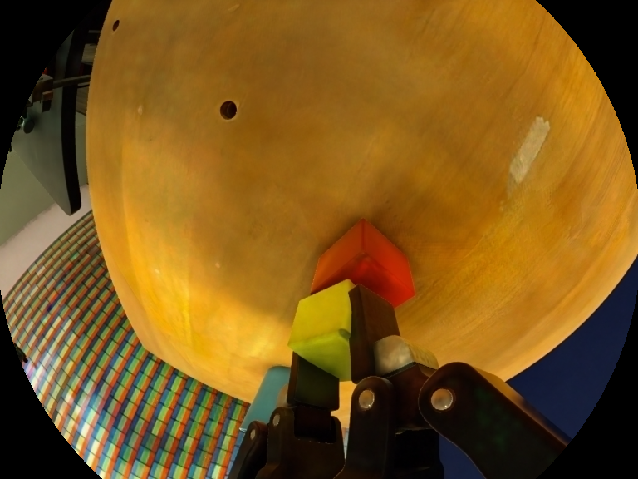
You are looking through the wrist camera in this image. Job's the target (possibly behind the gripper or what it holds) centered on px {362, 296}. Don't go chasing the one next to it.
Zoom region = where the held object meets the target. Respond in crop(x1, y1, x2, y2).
crop(220, 220, 440, 440)
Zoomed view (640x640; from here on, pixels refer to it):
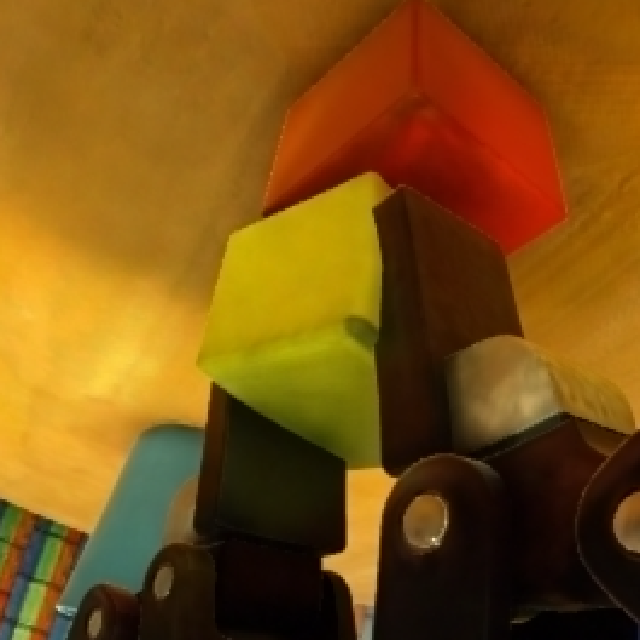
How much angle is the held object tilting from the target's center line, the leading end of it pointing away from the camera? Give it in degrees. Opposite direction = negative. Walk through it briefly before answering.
If it were straight, the held object would be seen about 51° from end-on
It's seen about 49° from end-on
Its tail end leans 51 - 49 = 2° nearer to the camera, so its leading end points further from the camera
So: 2
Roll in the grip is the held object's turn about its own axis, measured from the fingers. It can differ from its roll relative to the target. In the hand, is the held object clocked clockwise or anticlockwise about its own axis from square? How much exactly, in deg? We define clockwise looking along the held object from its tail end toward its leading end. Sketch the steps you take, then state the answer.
Across its leading end, its midline runs from x=293, y=199 to x=422, y=321
Square in the fingers, that would run from x=282, y=206 to x=433, y=316
So it's rolled about 8° clockwise
So: Clockwise, 8°
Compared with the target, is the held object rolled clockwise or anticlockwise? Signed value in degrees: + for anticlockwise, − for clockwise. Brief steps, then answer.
Across its leading end, its midline runs from x=293, y=199 to x=422, y=321
Matched to the target, that would run from x=282, y=206 to x=433, y=316
So it's rolled about 9° clockwise
So: -9
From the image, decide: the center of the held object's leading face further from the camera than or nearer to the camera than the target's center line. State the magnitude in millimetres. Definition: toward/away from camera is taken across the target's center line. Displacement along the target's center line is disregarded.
Further, 5.6 mm
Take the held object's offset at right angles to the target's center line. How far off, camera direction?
5.6 mm too far from the camera.
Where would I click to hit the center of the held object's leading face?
x=362, y=265
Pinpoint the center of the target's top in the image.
x=415, y=221
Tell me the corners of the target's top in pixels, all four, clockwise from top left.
x=254, y=219, x=416, y=87, x=575, y=217, x=411, y=315
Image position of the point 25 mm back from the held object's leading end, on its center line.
x=334, y=397
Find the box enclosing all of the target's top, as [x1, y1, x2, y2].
[254, 87, 575, 315]
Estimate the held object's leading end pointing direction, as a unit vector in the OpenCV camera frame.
[0.23, -0.49, 0.84]
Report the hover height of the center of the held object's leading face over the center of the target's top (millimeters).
4.9 mm
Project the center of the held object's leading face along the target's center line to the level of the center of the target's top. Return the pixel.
x=364, y=242
